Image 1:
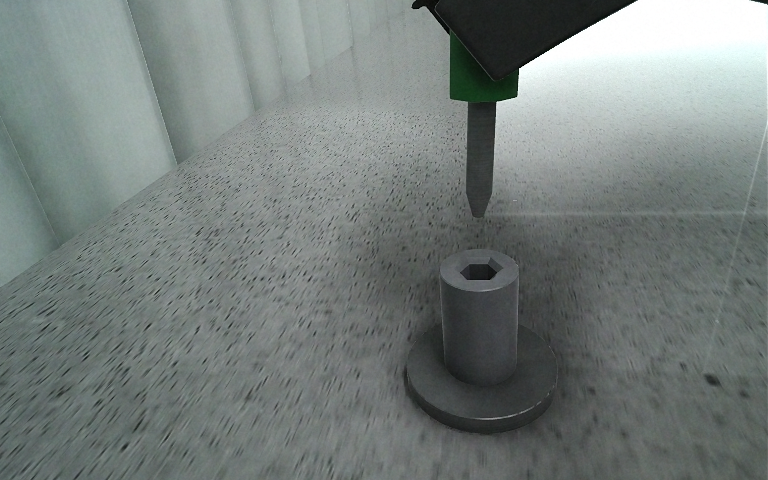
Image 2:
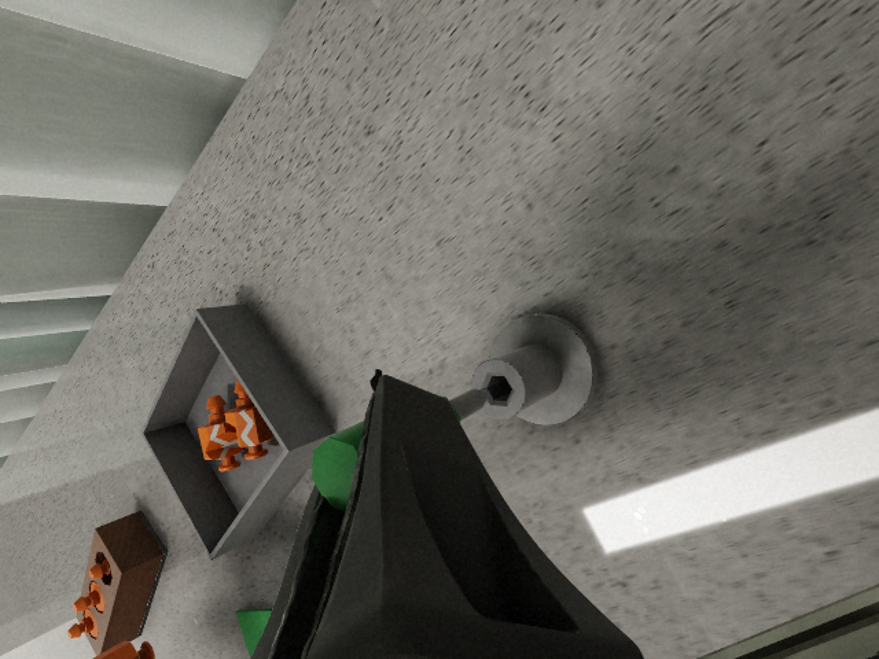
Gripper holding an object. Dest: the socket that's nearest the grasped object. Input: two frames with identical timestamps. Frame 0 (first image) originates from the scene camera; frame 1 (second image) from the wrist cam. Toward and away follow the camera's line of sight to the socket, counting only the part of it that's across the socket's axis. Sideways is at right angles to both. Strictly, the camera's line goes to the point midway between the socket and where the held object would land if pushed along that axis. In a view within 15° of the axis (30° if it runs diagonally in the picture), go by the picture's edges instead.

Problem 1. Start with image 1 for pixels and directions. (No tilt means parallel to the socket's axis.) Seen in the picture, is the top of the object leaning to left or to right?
right
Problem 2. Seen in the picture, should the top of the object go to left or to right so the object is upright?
left
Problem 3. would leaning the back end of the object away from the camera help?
no
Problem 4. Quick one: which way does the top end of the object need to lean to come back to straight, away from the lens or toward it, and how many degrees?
Toward the lens, 3.9°
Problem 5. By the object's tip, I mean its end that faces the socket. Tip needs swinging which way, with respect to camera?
Away from the camera.
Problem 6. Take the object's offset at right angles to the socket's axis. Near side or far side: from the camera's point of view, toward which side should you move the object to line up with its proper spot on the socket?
Near side
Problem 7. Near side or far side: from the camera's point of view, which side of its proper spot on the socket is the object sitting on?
Far side
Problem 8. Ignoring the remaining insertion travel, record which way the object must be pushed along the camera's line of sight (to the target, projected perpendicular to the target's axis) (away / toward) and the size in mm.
Toward, 3.7 mm
